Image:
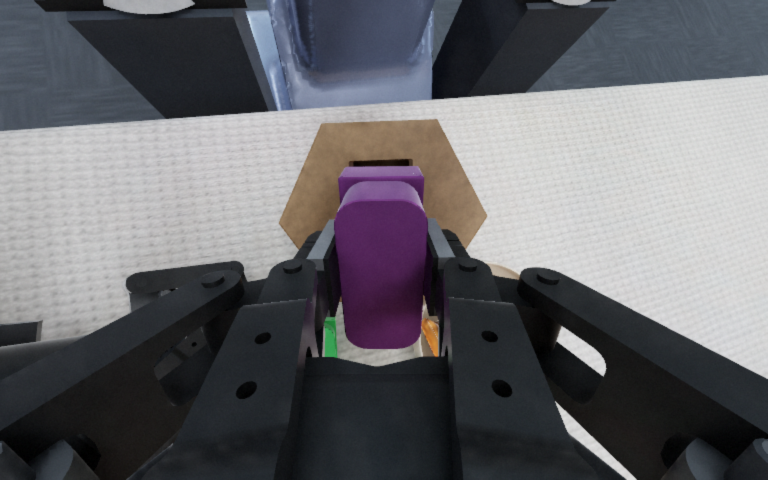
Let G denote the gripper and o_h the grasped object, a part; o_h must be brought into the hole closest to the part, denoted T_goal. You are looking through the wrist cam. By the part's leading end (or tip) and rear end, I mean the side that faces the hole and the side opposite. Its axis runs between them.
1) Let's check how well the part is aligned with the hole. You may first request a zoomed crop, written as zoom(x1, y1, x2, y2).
zoom(250, 110, 490, 350)
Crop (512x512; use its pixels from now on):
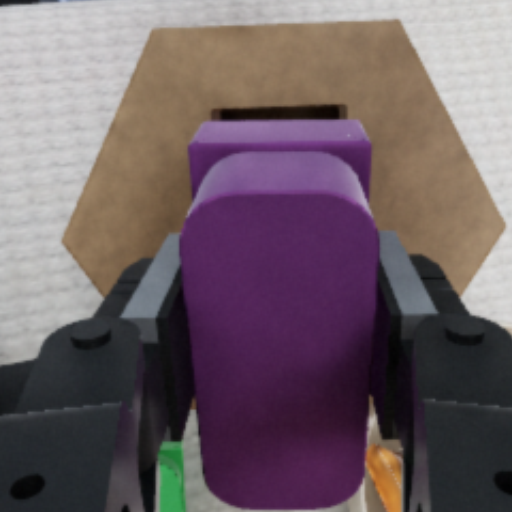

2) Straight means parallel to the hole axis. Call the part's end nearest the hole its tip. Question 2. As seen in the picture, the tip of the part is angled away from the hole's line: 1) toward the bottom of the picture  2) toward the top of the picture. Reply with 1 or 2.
2

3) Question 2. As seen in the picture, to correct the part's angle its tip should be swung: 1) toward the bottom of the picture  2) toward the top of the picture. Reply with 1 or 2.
1
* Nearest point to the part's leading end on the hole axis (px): (282,267)

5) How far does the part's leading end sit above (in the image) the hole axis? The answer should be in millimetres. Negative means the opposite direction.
0
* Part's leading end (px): (283,266)

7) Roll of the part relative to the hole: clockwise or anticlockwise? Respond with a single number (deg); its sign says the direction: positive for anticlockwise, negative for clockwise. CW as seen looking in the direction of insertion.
-1
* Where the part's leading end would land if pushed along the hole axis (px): (283,234)

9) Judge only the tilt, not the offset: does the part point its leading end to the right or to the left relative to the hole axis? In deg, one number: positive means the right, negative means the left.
0

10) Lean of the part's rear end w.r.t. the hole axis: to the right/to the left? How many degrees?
0°
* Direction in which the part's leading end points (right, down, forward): [0.00, -0.45, 0.89]
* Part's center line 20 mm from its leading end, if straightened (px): (283,295)
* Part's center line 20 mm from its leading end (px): (282,313)
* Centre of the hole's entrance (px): (283,234)
